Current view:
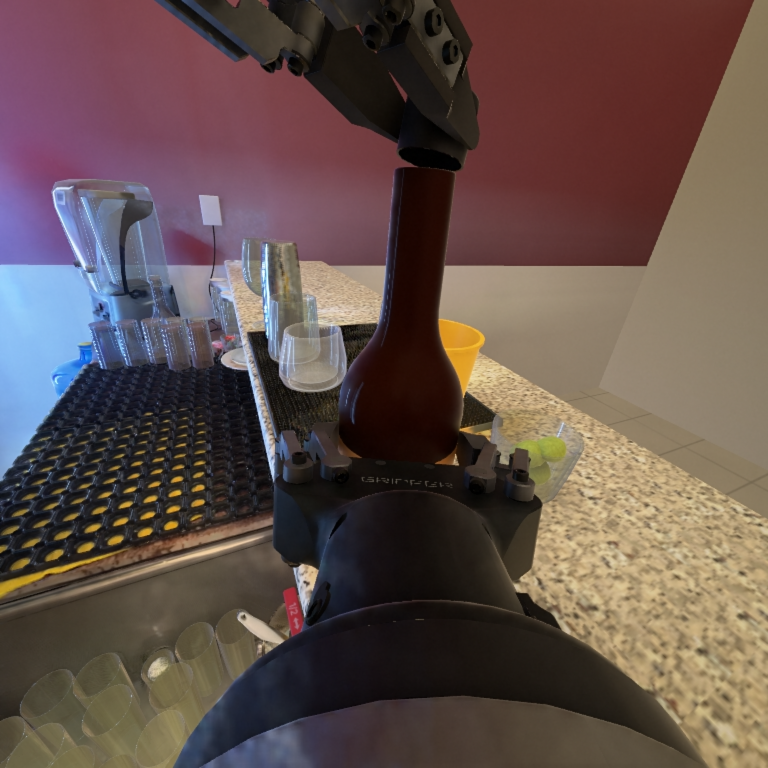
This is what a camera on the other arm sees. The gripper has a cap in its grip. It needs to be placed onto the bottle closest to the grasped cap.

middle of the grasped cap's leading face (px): (429, 160)

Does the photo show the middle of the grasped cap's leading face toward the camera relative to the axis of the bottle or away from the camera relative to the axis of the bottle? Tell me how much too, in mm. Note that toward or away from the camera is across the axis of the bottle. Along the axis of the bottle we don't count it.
Unclear from this view: probably between 4.0 mm toward and 14.0 mm away. A closer look or another angle would help.
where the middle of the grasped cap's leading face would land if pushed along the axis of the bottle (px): (428, 171)
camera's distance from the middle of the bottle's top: 18.2 cm

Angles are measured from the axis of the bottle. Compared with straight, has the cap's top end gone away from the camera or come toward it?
Away

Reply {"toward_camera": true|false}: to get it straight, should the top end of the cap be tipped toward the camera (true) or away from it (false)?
{"toward_camera": true}
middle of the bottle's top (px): (425, 170)
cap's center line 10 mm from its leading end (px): (435, 134)
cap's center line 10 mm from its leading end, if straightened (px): (432, 133)
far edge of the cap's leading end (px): (428, 169)

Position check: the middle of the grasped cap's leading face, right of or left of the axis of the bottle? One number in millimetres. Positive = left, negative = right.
-1.7
